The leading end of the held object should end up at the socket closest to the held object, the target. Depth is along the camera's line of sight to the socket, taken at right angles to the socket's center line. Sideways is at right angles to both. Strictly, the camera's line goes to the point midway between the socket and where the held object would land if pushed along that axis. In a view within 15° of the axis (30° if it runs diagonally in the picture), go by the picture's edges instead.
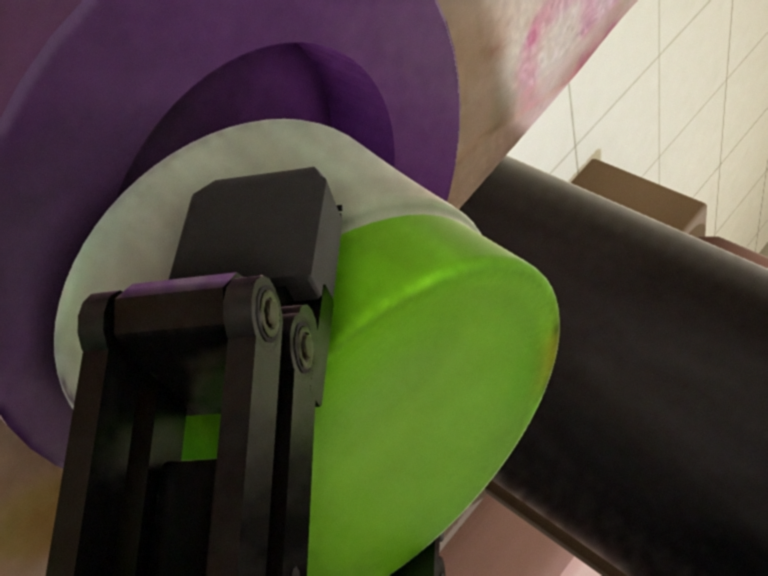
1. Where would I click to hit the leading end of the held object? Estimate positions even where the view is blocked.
(230, 285)
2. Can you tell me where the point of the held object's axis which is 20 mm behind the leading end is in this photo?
(293, 349)
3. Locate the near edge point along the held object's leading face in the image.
(98, 207)
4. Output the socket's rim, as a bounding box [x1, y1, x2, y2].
[102, 42, 394, 389]
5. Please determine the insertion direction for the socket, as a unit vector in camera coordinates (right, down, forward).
[-0.72, -0.43, 0.55]
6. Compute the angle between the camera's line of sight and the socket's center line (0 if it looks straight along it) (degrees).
48
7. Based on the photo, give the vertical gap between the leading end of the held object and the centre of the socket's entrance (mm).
5
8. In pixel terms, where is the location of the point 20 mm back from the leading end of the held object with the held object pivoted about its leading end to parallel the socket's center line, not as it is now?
(305, 336)
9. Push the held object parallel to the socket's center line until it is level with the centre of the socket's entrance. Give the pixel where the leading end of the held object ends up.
(213, 273)
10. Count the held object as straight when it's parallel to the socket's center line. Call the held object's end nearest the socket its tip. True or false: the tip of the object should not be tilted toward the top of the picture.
True
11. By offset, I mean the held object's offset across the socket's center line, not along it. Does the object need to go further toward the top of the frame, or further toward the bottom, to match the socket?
Further toward the top
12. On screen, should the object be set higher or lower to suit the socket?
higher
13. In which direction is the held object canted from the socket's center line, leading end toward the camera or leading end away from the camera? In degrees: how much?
2 deg away
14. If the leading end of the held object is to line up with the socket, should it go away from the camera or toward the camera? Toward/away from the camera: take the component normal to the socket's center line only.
Away
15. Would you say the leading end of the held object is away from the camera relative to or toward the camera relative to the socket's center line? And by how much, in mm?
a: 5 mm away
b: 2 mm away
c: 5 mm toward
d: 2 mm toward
c
